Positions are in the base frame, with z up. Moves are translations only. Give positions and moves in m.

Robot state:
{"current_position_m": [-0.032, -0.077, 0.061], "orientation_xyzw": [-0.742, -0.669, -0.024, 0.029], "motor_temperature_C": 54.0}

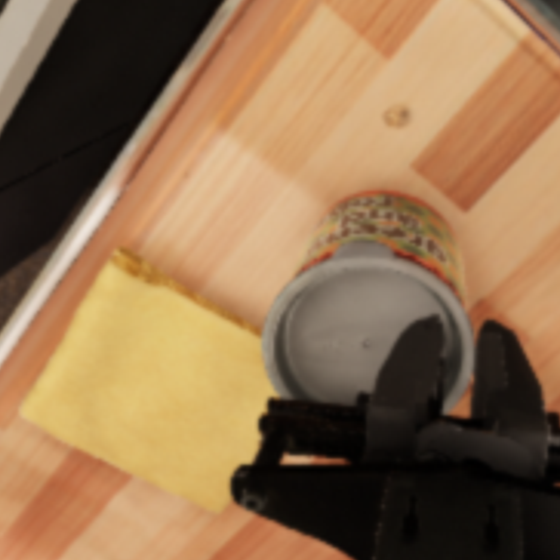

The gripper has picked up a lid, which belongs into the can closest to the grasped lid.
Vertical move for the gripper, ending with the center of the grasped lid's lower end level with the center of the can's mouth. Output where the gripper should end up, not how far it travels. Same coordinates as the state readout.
[-0.032, -0.077, 0.055]
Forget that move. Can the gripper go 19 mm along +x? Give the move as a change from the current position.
[0.019, 0.000, 0.000]
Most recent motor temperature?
54.0 C
